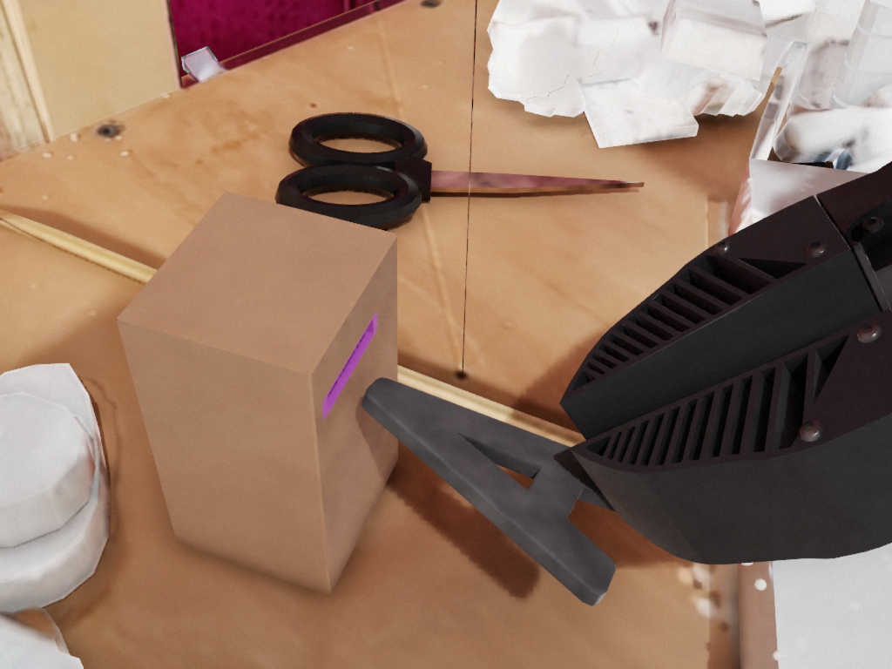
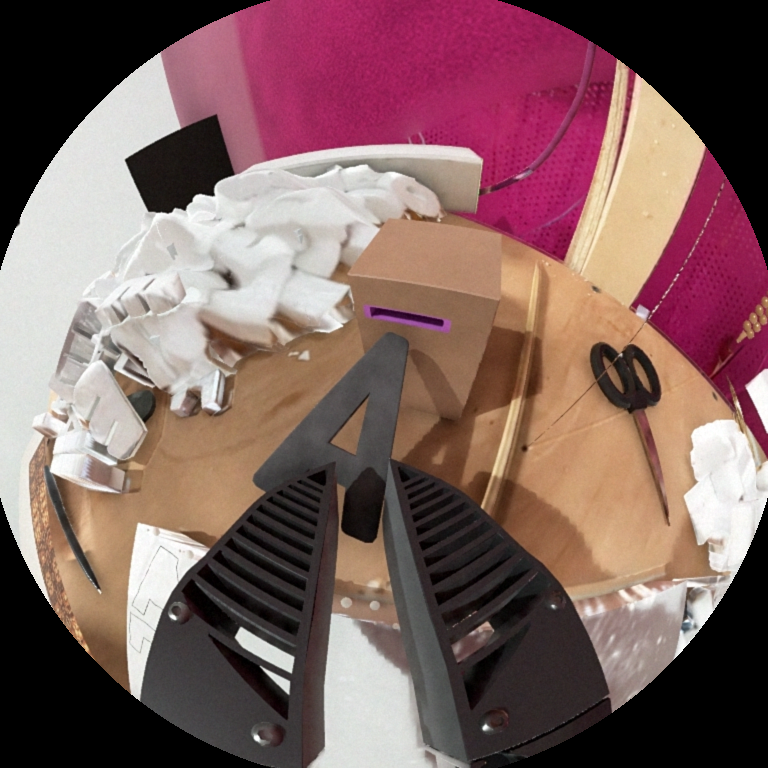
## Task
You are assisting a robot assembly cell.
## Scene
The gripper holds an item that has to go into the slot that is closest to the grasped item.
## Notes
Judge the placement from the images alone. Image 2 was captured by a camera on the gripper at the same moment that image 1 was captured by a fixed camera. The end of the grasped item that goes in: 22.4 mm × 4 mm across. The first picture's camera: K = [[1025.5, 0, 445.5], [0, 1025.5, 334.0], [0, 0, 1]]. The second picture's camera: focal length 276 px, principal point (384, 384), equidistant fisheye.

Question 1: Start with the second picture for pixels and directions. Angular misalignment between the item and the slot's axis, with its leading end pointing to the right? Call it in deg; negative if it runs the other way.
5
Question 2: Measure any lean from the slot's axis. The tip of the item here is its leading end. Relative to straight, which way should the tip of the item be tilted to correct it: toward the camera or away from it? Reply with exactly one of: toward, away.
away
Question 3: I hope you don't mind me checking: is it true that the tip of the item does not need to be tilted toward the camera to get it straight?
Yes
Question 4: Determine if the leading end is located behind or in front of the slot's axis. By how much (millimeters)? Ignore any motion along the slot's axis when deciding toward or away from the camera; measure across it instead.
behind, 4.7 mm
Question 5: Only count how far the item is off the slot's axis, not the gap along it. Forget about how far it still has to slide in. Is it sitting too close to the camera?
No
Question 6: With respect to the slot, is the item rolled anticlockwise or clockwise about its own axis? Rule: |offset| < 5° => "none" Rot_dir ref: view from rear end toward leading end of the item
clockwise
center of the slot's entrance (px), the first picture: (351, 364)
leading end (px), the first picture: (369, 389)
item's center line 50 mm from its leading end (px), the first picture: (588, 518)
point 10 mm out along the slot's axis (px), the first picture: (397, 377)
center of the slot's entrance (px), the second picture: (405, 318)
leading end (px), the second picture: (398, 337)
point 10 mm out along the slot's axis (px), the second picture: (396, 342)
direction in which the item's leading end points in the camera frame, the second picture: [0.43, -0.87, 0.26]
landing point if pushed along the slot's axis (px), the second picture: (402, 327)
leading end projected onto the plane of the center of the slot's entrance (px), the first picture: (349, 384)
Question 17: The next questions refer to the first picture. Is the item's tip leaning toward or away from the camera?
It's leaning toward the camera.
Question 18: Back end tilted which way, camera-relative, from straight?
Away from the camera.
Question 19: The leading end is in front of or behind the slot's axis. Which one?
behind
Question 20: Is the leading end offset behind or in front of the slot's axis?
behind
